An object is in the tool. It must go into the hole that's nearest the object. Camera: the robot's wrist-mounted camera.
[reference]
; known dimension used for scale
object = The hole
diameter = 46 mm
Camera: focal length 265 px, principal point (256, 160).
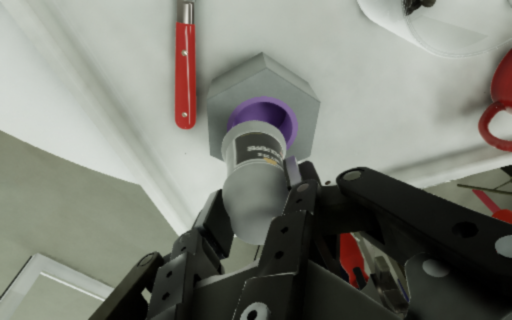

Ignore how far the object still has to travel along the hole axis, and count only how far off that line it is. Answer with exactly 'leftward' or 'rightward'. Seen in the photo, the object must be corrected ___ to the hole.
rightward

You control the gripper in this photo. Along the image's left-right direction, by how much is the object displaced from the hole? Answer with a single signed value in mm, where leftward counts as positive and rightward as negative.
+7.6 mm

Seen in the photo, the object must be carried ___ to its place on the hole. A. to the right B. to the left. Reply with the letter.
A
